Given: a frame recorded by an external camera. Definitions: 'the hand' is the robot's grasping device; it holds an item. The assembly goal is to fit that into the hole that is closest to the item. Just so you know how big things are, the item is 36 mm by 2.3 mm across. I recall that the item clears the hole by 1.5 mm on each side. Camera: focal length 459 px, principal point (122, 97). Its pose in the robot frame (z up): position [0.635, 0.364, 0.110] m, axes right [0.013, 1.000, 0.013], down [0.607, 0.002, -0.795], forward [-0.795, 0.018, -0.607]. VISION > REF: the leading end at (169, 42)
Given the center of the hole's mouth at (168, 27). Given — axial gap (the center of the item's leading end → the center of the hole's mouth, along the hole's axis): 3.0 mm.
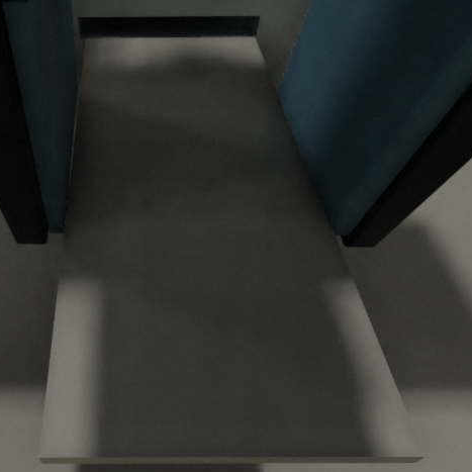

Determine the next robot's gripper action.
Tilt the item's rear end 2° towards the camera, pivoting on its leading end. Move the item 1.8 mm towards the camera. Then push it straight in.
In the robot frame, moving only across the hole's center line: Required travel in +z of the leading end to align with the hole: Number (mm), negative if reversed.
1.9
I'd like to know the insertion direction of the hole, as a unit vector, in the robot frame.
[-1.00, 0.00, 0.00]
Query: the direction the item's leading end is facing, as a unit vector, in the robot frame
[-1.00, 0.01, 0.05]
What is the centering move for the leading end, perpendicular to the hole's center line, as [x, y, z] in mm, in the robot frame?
[0.0, -0.2, 1.9]
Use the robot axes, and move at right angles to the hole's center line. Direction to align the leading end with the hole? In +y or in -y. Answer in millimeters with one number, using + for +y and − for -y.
-0.2
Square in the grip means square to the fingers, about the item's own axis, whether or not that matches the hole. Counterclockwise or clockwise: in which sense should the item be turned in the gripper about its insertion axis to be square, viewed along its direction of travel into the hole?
Clockwise
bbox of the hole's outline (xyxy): [78, 15, 260, 39]
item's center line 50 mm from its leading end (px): (199, 251)
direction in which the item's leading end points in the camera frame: [0.00, -0.64, 0.77]
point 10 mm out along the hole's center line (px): (173, 51)
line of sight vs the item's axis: 34°
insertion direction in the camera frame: [-0.01, -0.61, 0.79]
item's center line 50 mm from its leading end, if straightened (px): (206, 241)
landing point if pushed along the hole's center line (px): (168, 35)
